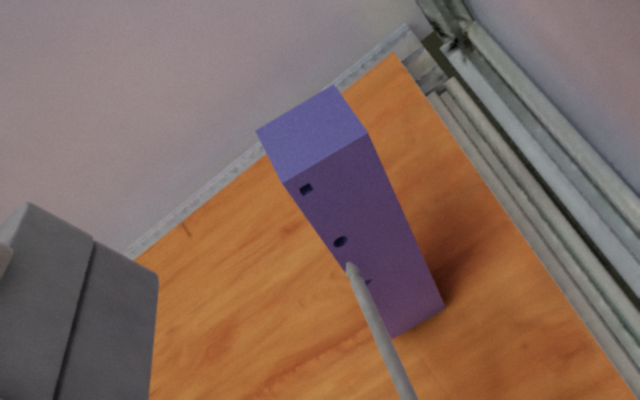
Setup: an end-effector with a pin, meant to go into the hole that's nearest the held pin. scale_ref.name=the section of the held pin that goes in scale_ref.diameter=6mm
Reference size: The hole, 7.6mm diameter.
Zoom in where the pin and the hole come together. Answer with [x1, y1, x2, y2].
[270, 180, 410, 320]
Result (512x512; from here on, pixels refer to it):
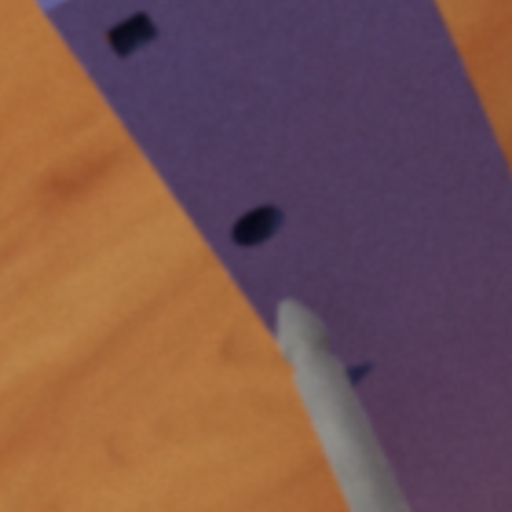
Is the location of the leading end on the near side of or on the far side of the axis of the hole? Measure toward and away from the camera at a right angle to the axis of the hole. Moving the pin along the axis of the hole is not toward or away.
Near side
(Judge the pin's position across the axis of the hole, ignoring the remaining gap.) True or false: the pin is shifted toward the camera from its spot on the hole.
True
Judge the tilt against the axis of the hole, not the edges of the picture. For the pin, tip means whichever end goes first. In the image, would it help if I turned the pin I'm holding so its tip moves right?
No
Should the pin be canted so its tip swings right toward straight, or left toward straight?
Left
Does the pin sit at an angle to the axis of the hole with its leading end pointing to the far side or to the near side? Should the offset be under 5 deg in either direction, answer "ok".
Far side
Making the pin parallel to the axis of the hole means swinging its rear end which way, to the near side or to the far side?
Far side
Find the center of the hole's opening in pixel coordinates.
(257, 226)
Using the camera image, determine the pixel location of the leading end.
(287, 304)
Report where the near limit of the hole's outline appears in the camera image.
(250, 211)
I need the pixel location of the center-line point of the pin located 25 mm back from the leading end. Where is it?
(355, 456)
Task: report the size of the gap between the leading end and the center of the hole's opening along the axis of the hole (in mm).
19.1 mm
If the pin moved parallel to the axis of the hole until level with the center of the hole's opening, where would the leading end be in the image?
(227, 193)
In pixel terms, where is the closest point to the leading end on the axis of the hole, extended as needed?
(317, 335)
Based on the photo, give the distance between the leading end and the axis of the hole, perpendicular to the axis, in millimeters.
9.8 mm
